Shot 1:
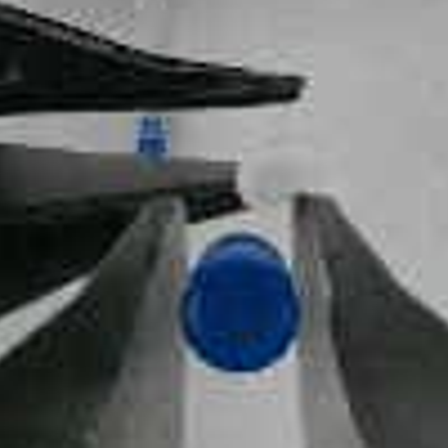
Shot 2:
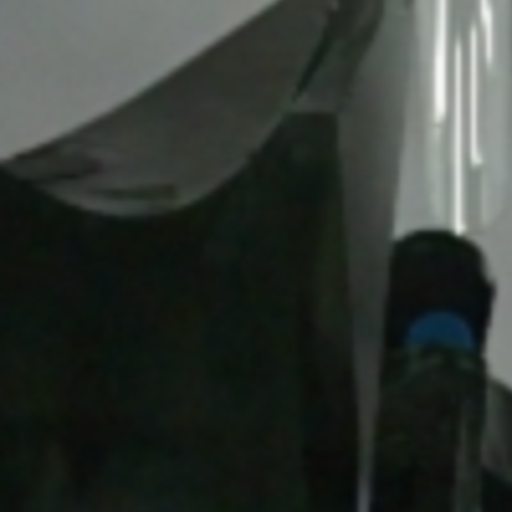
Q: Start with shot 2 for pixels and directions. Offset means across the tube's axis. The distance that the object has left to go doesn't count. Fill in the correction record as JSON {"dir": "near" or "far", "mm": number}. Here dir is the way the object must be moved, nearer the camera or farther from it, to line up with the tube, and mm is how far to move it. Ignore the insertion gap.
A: {"dir": "far", "mm": 5}

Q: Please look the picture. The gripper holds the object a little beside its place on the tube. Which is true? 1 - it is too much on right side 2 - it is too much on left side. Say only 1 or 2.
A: 2
